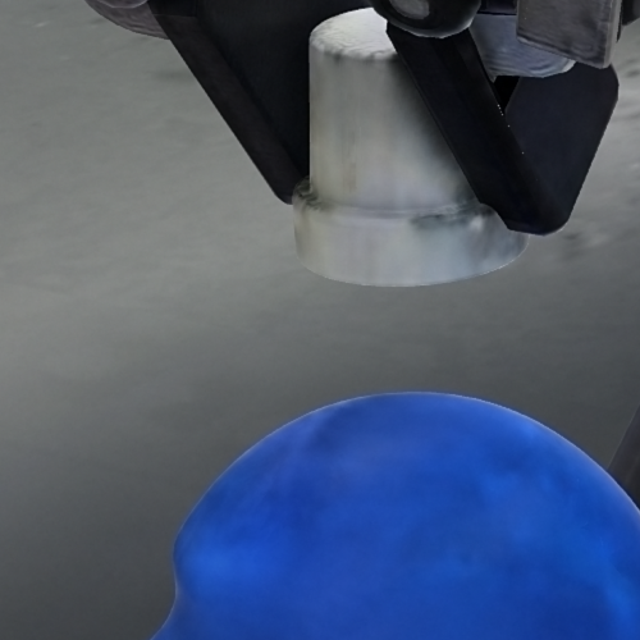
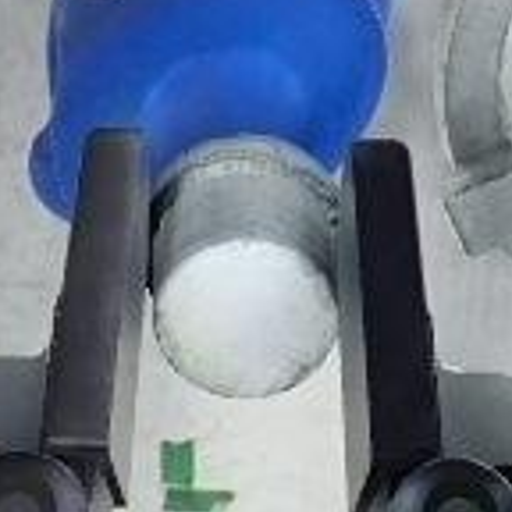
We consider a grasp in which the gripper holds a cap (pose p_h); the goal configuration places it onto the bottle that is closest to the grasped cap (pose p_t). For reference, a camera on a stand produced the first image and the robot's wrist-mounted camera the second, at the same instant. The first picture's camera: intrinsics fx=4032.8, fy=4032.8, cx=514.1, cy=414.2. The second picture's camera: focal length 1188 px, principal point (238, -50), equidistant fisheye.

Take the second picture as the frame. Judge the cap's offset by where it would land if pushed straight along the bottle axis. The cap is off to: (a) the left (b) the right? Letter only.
b
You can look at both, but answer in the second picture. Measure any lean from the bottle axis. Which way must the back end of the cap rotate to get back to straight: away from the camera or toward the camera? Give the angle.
Away from the camera, 3.6°
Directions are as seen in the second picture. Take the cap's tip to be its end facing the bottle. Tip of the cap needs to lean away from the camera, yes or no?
No
